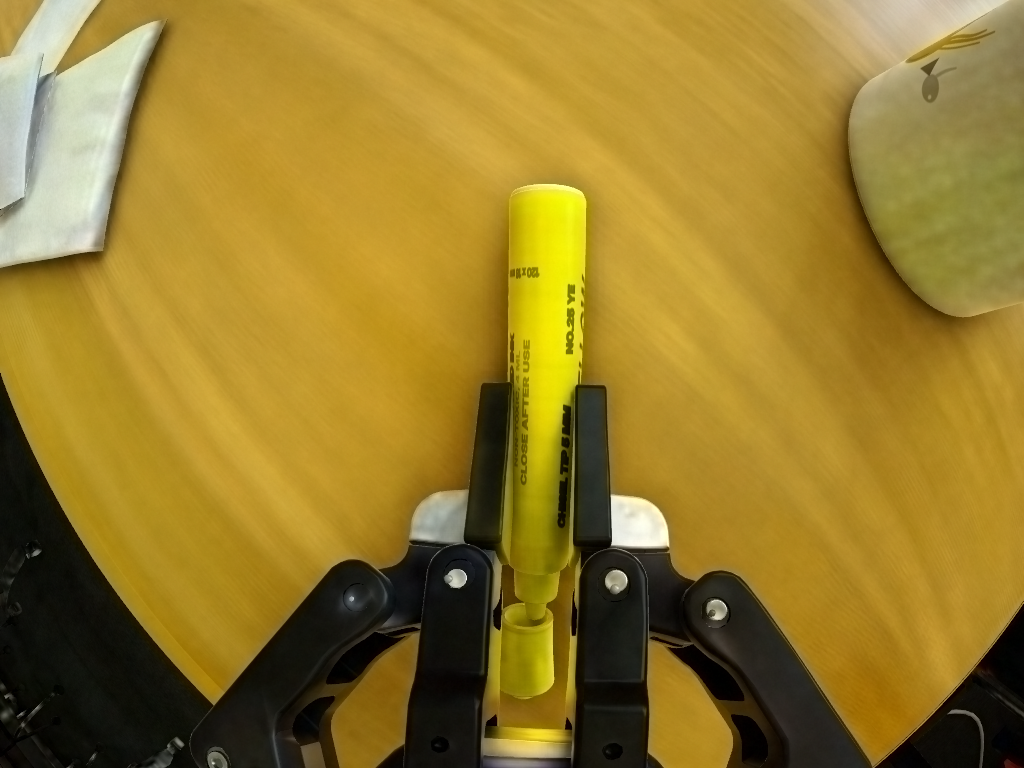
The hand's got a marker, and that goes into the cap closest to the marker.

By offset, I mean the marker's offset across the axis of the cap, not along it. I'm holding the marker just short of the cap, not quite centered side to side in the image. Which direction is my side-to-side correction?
Leftward.
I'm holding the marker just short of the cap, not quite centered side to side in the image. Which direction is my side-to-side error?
Rightward.
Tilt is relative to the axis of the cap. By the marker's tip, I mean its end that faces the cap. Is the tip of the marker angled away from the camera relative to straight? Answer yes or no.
yes
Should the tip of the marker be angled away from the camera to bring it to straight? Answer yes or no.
no
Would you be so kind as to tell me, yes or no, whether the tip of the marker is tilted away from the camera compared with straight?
Yes
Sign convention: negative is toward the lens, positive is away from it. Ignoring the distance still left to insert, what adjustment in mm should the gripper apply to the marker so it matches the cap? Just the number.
5
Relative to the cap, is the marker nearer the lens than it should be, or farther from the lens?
Nearer
